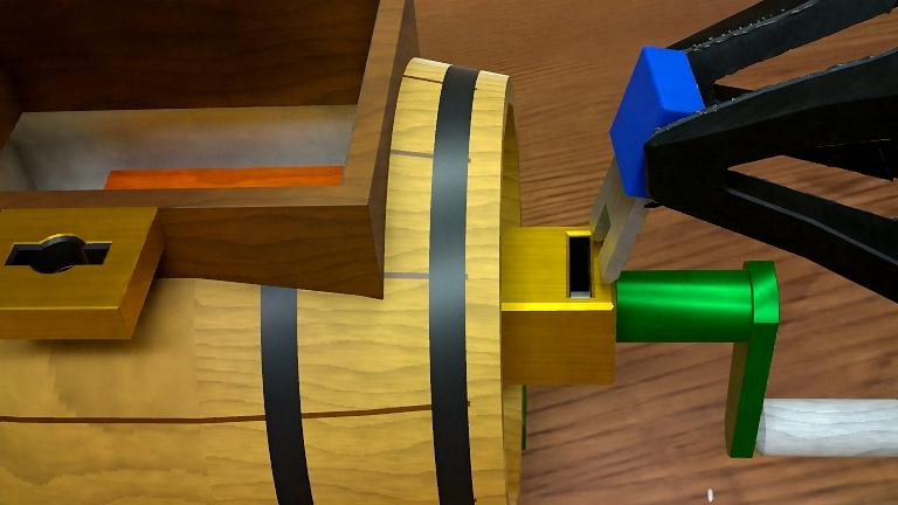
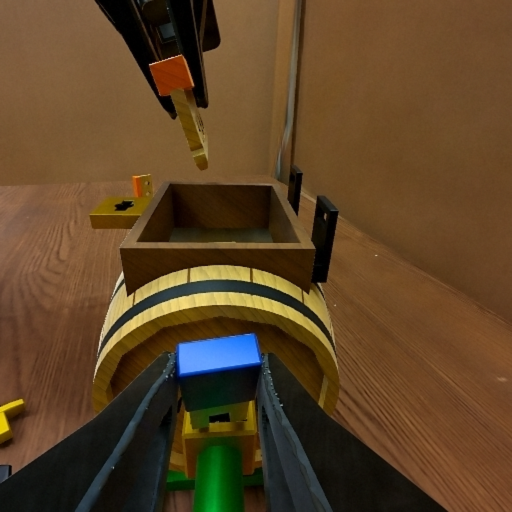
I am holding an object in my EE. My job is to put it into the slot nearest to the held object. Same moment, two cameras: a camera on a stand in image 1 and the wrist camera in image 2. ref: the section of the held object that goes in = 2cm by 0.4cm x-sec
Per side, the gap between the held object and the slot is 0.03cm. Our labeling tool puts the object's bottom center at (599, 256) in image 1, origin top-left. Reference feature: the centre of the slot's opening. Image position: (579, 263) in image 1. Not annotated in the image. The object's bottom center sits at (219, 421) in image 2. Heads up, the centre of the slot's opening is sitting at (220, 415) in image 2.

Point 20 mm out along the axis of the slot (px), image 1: (579, 197)
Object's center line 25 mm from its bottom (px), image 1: (634, 174)
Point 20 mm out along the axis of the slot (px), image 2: (219, 378)
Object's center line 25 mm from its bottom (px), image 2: (219, 393)
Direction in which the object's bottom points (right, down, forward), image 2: [-0.08, 0.72, 0.69]
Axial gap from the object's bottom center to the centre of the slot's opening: 2 mm
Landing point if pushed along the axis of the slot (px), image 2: (219, 425)
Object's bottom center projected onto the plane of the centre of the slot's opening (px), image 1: (599, 263)

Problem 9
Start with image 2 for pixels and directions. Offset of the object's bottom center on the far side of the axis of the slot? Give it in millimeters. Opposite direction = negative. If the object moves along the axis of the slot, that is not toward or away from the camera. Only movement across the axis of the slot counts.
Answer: -4

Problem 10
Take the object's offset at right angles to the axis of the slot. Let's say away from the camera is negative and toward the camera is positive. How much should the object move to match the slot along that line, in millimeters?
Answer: -4 mm

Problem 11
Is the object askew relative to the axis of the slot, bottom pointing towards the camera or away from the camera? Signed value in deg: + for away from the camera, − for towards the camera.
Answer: 17

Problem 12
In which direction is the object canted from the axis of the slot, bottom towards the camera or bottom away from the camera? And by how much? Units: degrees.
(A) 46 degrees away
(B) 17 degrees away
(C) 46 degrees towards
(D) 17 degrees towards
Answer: B

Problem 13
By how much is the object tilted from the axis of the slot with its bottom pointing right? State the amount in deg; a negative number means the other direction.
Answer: 0

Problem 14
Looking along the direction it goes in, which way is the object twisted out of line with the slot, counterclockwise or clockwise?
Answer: It's twisted 7° counterclockwise out of line.

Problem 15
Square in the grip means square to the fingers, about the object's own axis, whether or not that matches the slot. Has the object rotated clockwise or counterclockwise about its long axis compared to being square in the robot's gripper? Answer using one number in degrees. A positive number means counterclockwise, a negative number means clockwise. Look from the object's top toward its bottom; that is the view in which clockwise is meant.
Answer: 10

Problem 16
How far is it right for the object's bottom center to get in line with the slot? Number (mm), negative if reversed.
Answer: 0

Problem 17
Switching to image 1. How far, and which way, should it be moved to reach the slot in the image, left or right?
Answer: 4 mm left

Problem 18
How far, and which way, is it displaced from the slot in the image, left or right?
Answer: 4 mm right
